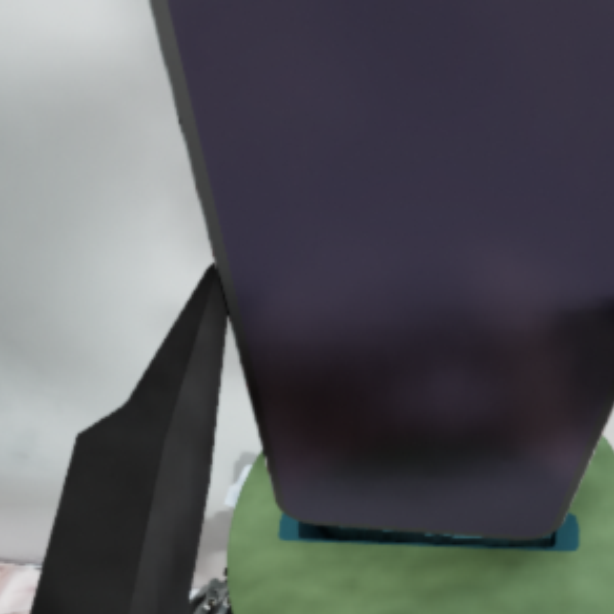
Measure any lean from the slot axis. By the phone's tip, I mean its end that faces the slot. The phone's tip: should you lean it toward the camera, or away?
away
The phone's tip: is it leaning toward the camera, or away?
toward
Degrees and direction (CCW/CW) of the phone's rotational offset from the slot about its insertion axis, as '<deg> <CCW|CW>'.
2 CCW
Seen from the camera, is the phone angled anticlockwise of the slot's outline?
Yes
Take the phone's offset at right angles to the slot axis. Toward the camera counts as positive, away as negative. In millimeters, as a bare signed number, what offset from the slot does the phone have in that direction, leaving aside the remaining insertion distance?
2.0
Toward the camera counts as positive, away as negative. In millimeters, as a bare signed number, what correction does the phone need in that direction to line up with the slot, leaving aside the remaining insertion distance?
-2.0
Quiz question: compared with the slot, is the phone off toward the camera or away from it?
Toward it
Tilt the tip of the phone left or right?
Right
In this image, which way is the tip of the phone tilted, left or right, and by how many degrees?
Left, 14 degrees
